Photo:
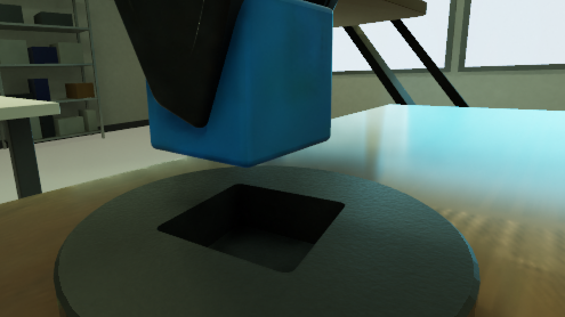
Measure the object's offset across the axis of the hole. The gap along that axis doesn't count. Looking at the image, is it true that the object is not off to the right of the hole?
Yes
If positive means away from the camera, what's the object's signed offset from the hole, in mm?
-1.6 mm
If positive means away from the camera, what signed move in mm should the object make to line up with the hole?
+1.6 mm
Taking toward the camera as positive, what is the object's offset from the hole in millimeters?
1.6 mm
